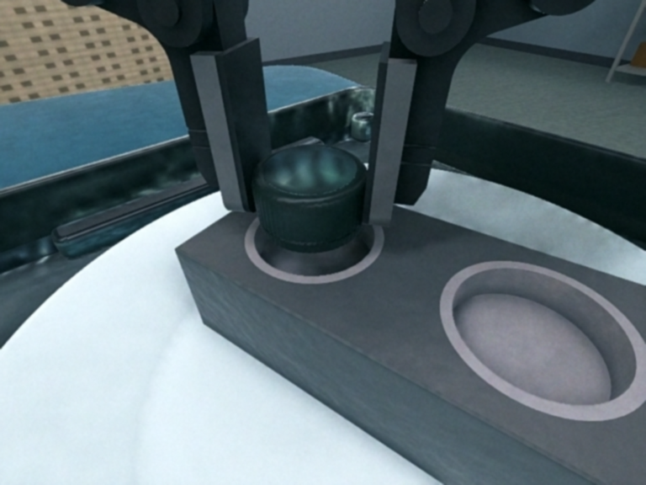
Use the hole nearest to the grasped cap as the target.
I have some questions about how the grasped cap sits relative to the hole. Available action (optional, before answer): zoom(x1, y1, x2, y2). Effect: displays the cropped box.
zoom(220, 130, 430, 340)
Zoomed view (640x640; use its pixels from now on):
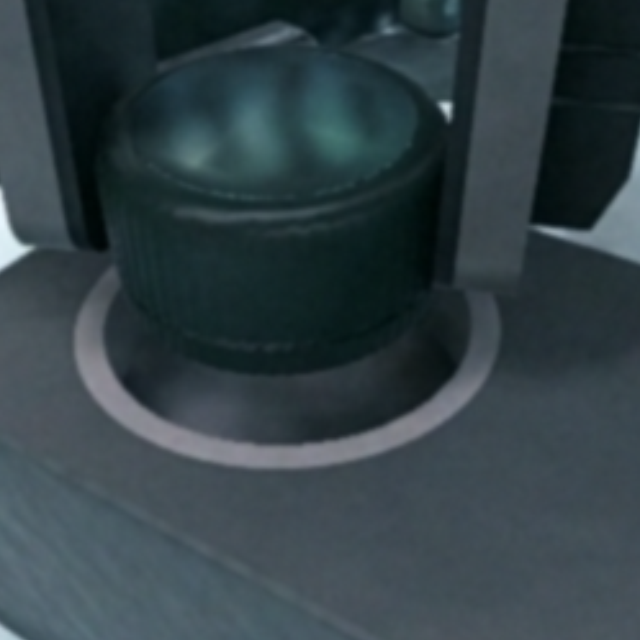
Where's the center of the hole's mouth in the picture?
[287, 315]
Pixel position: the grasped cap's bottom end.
[280, 268]
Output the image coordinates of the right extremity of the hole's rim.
[469, 306]
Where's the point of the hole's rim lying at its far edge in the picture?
[282, 217]
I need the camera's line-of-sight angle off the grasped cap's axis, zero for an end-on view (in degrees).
51
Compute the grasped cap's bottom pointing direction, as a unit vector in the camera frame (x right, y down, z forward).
[0.01, 0.74, 0.68]
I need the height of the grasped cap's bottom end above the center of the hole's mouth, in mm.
5
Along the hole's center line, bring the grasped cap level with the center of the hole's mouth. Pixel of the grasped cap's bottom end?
[282, 315]
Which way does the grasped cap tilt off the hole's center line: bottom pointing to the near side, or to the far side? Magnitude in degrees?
3° to the far side
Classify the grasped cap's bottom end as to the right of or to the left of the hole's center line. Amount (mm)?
0 mm
